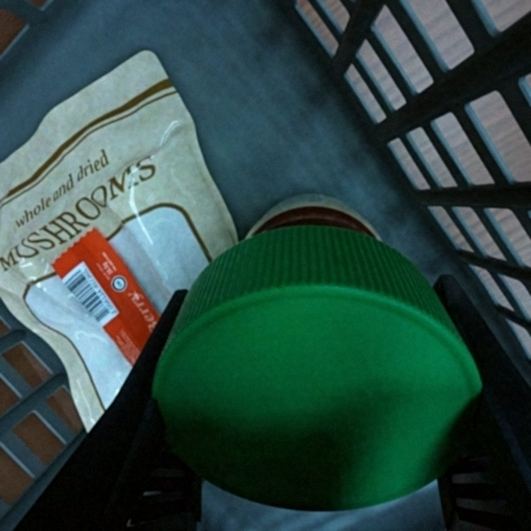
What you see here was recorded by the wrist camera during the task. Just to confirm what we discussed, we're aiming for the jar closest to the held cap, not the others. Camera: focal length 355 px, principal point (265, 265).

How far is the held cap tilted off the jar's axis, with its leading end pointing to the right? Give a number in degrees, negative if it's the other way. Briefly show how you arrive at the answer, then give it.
Leading end at (306, 343)
20 mm back along its center line: (309, 406)
If it were straight, that would be at (307, 387)
The difference has a component of 2.0 px to the right
At about 4.74 px/mm, that's 2.0 / 4.74 = 0.4 mm
Its rear end leans asin(0.4 / 20) = 1° that way, so its leading end points to the left
Final answer: -1
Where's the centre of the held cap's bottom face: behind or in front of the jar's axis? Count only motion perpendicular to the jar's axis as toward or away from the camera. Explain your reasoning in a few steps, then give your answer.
Leading end at (306, 343), jar at (311, 304)
Gap along the axis ≈ 27.4 mm
Pushed straight on, it lands at (306, 306)
Its miss has a component of 2.2 px away from the viewer
Scale that way ≈ 2.79 px/mm
Offset = 2.2 / 2.79 = 0.8 mm
Final answer: Behind
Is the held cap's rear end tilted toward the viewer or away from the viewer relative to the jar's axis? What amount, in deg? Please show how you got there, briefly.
If it were straight, the held cap would be seen about 26° from end-on
It's seen about 41° from end-on
Its rear end leans 41 - 26 = 15° away from the viewer, so its leading end points toward the viewer
Final answer: 15° away
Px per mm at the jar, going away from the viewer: 2.8
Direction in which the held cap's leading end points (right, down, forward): [0.07, -0.47, 0.88]
